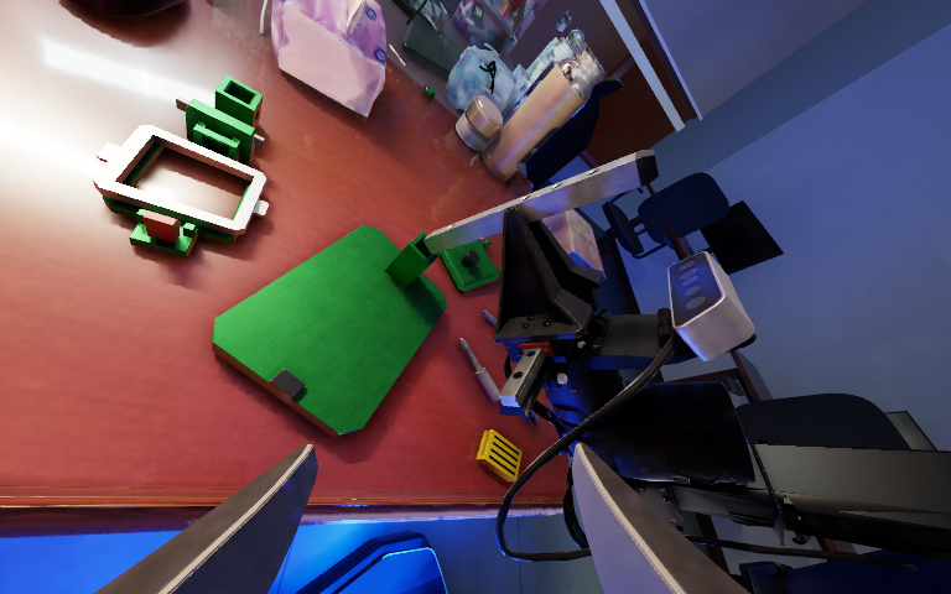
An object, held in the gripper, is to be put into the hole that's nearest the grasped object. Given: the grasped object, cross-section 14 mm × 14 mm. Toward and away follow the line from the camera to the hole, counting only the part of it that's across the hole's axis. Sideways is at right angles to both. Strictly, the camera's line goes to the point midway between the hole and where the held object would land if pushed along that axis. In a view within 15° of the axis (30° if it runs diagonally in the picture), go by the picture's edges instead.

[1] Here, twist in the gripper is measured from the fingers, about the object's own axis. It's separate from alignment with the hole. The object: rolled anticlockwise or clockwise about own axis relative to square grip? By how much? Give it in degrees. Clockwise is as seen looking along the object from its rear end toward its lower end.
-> 10° anticlockwise

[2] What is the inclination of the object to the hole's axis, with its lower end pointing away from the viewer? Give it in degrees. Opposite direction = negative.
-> 4
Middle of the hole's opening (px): (426, 247)
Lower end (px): (430, 243)
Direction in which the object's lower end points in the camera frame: [-0.79, 0.14, 0.60]
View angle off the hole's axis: 48°
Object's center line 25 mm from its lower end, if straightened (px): (448, 225)
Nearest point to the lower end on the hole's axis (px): (431, 243)
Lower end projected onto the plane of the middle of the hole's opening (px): (426, 248)
